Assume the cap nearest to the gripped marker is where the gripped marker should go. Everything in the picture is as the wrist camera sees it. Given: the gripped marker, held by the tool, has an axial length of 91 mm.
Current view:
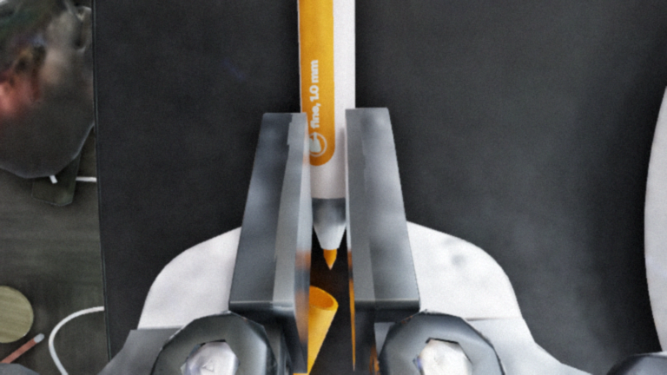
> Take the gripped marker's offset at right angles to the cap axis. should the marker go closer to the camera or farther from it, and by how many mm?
farther from the camera, 3.2 mm

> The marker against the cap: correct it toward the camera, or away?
away

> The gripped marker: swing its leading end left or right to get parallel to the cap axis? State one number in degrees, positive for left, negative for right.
22.6

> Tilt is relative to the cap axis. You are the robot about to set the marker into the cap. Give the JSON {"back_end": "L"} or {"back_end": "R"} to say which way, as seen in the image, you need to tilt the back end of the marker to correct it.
{"back_end": "R"}

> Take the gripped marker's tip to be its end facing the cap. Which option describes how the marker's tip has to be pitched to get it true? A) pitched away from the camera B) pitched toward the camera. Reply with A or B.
B

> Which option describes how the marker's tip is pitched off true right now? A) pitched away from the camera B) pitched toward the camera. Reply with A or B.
A

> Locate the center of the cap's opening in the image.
(316, 296)

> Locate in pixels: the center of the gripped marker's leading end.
(330, 270)

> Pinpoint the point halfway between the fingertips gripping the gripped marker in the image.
(328, 154)

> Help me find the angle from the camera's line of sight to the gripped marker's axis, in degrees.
68.7

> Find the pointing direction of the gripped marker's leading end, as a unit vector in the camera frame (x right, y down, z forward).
[0.02, 0.99, 0.17]

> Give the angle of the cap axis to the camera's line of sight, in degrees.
67.0

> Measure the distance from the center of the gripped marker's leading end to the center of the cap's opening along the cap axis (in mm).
7.8

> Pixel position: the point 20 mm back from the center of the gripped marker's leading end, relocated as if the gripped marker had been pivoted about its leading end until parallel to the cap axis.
(368, 180)

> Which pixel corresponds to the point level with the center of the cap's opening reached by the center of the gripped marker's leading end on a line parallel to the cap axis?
(316, 303)

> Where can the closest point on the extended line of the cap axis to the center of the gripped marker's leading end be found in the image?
(329, 264)
